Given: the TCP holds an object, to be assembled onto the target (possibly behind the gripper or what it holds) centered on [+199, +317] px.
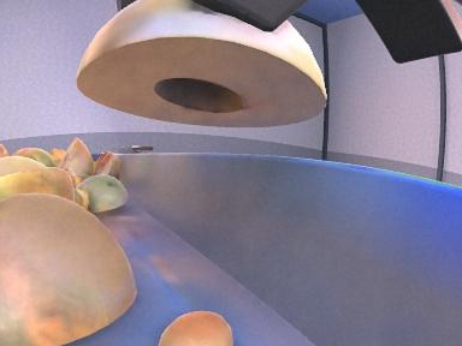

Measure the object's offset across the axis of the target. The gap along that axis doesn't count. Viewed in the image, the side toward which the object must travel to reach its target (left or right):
Right

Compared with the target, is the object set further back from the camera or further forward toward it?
Further back

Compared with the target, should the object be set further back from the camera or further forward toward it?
Further forward

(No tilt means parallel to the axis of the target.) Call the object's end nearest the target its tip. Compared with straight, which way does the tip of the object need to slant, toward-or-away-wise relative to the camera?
Away from the camera

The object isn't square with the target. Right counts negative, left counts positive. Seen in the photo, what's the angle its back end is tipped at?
-3°
